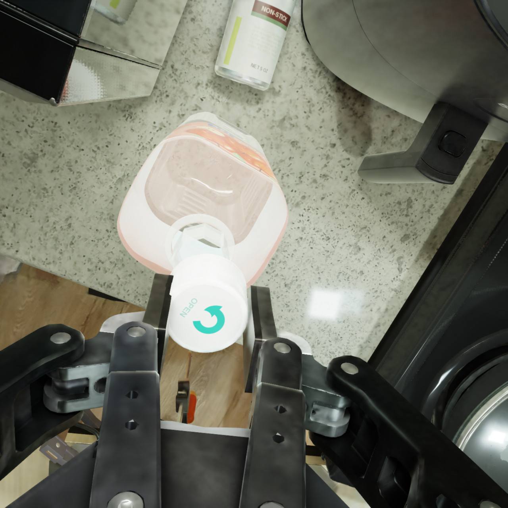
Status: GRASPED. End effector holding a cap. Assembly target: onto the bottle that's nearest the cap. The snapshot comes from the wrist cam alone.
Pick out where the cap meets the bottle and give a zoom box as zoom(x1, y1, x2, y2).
zoom(140, 200, 300, 360)
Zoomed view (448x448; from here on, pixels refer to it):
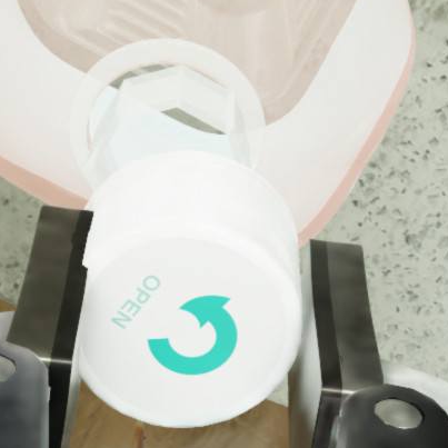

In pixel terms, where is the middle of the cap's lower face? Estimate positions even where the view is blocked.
(187, 249)

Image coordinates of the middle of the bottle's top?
(169, 177)

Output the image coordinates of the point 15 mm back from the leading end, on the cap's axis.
(184, 299)

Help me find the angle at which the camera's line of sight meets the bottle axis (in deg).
21.5

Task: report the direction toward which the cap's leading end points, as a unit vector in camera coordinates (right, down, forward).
[-0.06, -0.36, 0.93]

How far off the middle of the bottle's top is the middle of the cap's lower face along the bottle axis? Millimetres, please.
17.3 mm

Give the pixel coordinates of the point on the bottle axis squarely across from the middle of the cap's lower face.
(163, 222)

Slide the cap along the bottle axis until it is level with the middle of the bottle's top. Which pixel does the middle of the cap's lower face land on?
(191, 202)

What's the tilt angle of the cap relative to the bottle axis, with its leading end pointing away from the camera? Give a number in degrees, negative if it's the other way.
-0.8

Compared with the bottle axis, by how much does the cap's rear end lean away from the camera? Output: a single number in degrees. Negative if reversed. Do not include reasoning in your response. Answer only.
0.8

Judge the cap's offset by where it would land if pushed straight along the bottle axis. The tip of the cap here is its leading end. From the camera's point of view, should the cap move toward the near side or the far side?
Toward the near side.

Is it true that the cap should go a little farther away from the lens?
No

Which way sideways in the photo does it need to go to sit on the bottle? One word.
left

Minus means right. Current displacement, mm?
-3.7 mm

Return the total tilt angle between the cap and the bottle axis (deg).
0.8
